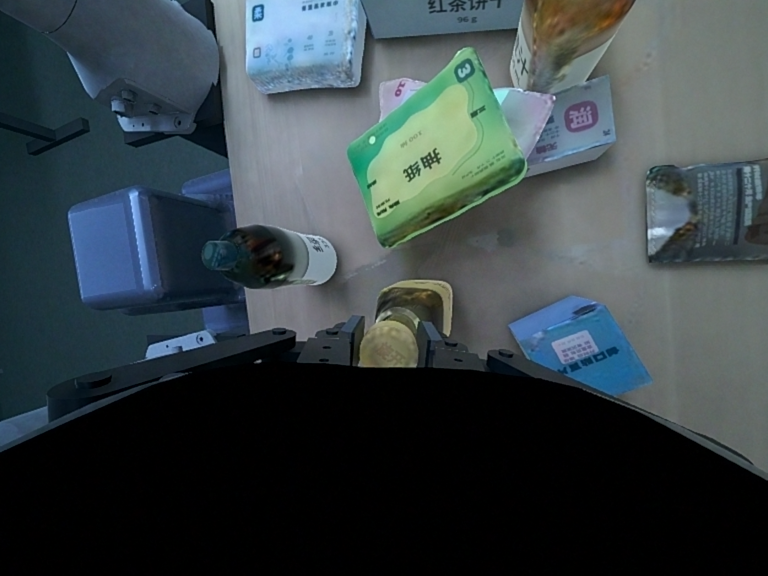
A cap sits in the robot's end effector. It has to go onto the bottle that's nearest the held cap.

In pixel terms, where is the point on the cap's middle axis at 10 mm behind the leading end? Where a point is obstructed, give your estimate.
(388, 352)
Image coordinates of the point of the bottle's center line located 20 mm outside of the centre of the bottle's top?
(384, 344)
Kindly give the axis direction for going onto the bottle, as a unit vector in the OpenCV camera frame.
[0.30, -0.07, 0.95]
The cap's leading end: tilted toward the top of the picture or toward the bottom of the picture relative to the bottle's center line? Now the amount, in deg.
up, 3°
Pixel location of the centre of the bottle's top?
(393, 336)
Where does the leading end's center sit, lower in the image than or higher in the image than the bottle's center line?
higher
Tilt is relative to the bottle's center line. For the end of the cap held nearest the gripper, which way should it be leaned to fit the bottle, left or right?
left
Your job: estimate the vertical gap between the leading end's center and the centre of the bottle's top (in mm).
32 mm
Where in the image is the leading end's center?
(388, 346)
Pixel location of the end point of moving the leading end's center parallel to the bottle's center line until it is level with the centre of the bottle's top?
(402, 332)
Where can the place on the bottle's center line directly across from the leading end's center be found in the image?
(378, 350)
